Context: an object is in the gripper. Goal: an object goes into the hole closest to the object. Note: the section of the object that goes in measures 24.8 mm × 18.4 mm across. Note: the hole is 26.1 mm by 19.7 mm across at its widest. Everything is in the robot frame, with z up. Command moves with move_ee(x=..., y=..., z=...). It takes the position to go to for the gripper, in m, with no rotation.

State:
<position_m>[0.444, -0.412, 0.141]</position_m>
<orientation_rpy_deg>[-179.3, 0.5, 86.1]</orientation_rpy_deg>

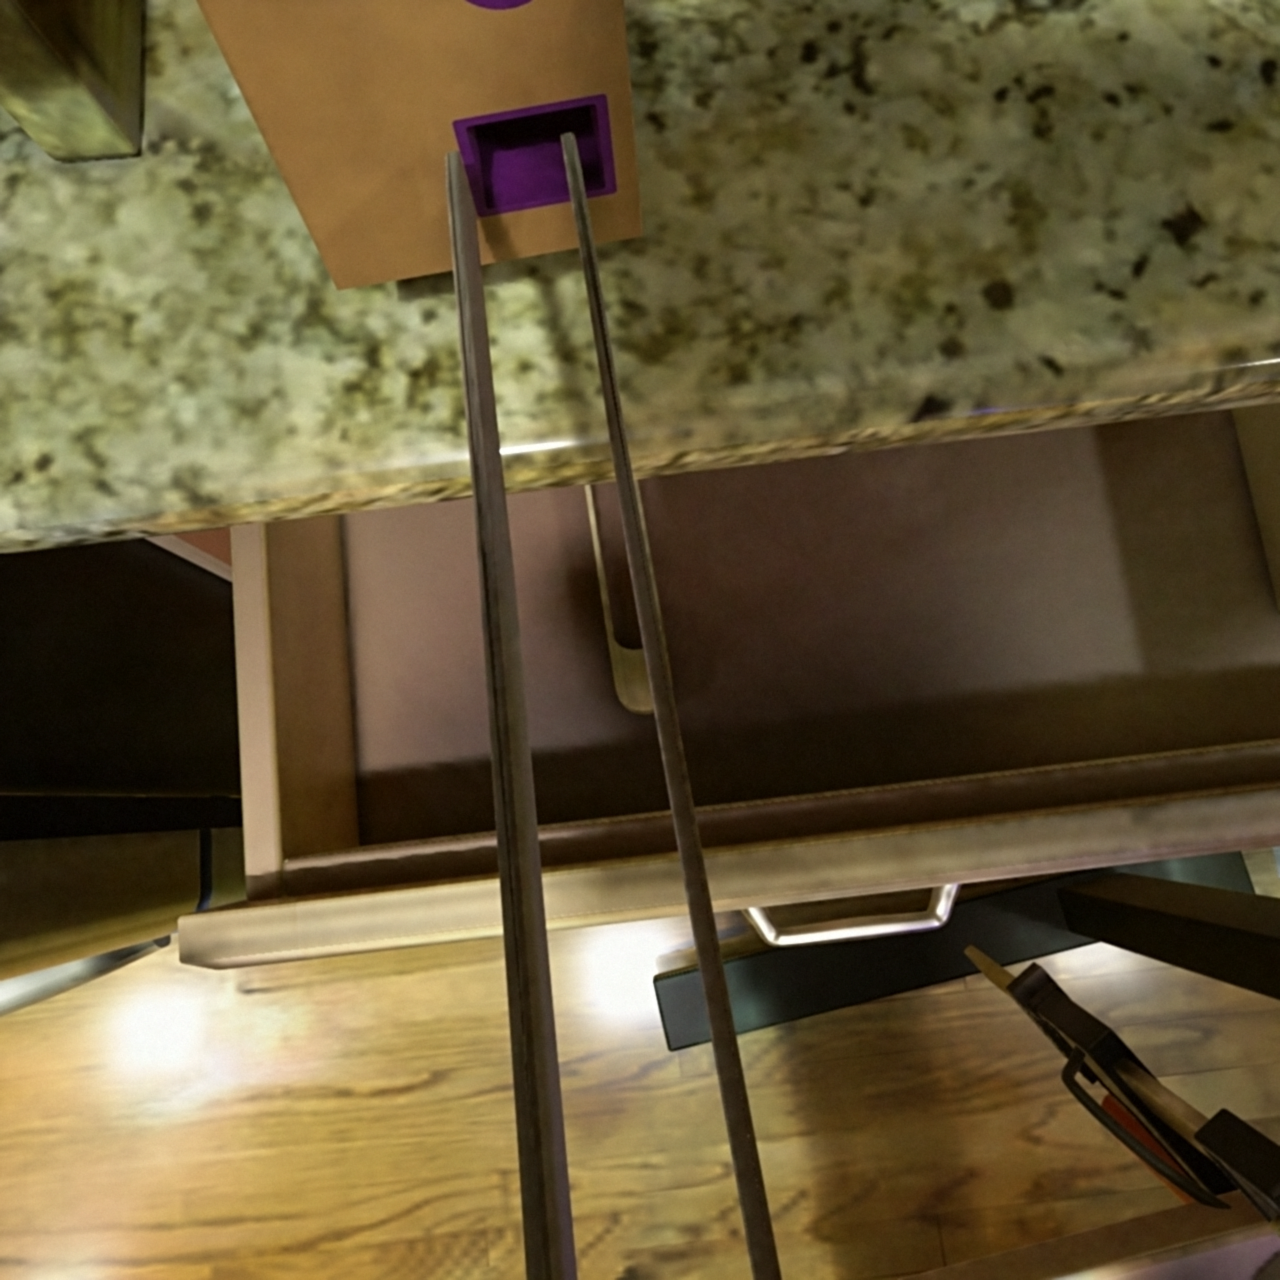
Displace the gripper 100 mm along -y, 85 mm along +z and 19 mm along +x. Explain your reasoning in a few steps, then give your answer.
Now at [0.444, -0.412, 0.141]
Move by [0.019, -0.100, 0.085]
x: 0.444 + 0.019 = 0.463
y: -0.412 - 0.100 = -0.512
z: 0.141 + 0.085 = 0.226
So: move_ee(x=0.463, y=-0.512, z=0.226)
